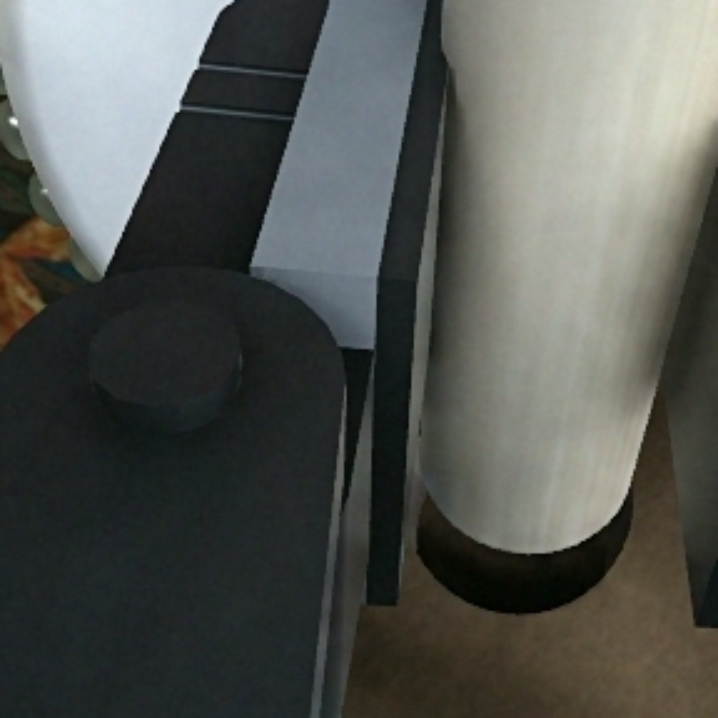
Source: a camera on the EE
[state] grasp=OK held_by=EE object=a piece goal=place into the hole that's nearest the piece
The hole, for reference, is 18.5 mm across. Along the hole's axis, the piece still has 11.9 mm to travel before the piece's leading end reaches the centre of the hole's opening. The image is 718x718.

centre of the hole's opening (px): (518, 494)
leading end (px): (523, 470)
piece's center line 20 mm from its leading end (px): (555, 275)
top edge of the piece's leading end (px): (518, 388)
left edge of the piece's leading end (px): (418, 465)
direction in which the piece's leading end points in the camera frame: [-0.09, 0.73, 0.68]
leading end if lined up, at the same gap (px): (522, 464)
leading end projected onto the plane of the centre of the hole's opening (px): (519, 499)
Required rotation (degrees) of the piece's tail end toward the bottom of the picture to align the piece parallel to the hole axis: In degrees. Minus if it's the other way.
+25
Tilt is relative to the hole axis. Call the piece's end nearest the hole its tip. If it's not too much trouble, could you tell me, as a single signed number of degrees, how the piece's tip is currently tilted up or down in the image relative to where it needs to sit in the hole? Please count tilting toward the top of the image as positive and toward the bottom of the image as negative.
-25°
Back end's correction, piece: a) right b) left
b
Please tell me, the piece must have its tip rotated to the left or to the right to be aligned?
To the right.
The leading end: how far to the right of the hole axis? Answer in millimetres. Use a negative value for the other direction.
+0.1
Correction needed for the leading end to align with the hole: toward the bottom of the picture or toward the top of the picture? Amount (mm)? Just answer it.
0.4 mm up
